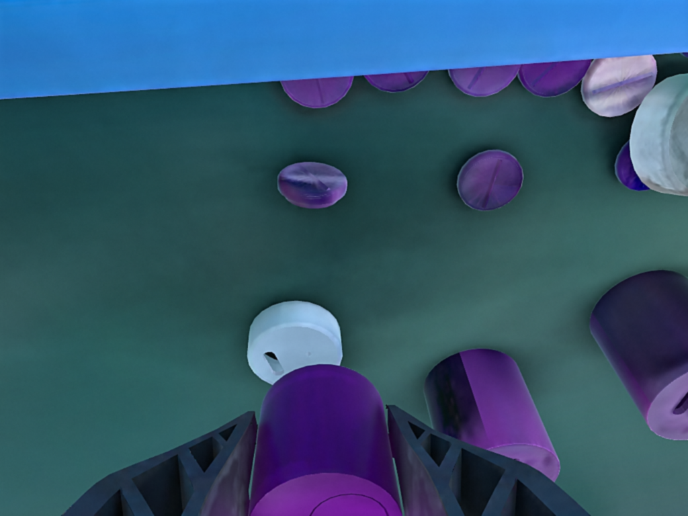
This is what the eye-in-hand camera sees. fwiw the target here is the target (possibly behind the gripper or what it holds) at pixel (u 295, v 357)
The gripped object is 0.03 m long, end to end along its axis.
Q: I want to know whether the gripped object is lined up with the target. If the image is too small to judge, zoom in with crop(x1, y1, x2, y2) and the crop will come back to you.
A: crop(160, 176, 500, 516)
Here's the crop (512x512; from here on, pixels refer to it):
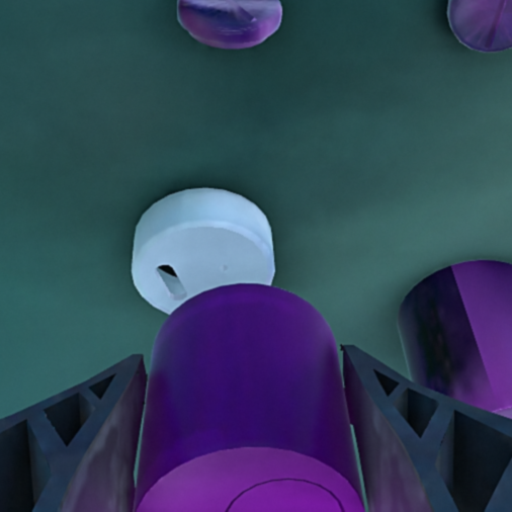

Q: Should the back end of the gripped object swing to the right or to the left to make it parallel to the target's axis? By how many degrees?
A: right, 1°

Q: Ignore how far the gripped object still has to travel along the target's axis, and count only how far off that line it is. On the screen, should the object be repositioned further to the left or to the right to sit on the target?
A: It should be repositioned further to the left.

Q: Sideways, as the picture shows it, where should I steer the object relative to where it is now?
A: Further left

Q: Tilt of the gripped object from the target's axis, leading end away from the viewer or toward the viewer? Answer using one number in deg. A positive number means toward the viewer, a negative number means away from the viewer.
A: -11

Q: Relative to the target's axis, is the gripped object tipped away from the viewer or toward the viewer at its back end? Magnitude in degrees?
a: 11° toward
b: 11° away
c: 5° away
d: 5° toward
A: a

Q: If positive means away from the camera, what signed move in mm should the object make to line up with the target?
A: -2.4 mm
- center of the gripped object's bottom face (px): (244, 357)
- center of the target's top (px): (204, 273)
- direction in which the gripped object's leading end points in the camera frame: [-0.05, -0.43, 0.90]
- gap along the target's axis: 15.1 mm
